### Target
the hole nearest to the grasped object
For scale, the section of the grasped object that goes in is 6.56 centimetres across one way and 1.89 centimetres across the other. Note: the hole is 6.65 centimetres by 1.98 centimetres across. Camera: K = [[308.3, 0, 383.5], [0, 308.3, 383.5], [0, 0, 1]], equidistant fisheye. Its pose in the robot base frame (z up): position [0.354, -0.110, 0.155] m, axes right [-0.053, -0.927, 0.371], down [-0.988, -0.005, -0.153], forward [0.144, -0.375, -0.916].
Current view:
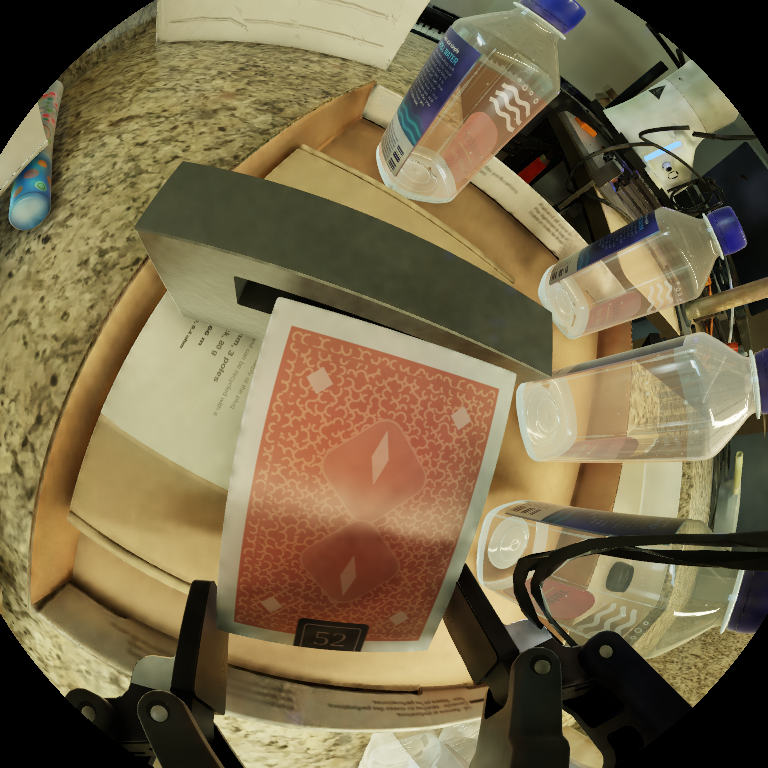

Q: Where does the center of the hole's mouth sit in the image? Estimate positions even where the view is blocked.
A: [341, 324]
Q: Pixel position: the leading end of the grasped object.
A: [400, 341]
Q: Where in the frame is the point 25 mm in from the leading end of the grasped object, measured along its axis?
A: [376, 432]
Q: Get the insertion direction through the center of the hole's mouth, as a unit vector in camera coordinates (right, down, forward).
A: [0.20, -0.95, 0.24]
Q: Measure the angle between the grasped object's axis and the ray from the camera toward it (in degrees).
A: 77
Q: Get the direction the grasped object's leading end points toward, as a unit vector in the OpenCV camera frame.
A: [0.25, -0.96, 0.08]
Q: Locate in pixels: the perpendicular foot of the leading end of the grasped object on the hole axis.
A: [337, 338]
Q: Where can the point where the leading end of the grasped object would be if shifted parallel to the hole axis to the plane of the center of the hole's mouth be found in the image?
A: [403, 326]
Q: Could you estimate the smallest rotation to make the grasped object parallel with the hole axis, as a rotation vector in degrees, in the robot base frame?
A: [3, 9, -1]
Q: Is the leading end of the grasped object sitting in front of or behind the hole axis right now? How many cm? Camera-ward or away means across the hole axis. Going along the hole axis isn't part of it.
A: 0.89 cm in front
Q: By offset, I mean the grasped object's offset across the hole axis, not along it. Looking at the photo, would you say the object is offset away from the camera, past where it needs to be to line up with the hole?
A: No
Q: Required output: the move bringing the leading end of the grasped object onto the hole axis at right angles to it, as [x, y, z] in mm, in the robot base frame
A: [4.0, 13.9, -12.9]
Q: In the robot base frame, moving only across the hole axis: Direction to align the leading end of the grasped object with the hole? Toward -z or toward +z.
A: -z
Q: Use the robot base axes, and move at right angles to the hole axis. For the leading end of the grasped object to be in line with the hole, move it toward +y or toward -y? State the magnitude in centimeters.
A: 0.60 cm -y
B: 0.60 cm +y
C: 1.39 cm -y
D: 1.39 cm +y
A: D
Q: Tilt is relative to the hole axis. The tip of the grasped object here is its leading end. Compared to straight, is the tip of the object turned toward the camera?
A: Yes
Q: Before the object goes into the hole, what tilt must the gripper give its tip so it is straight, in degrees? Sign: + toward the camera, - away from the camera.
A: -9°
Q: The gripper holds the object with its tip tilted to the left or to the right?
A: The tip is tilted to the right.
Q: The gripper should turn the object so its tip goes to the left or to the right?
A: So the tip goes to the left.
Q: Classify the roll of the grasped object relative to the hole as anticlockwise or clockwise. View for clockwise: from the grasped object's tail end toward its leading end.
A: anticlockwise
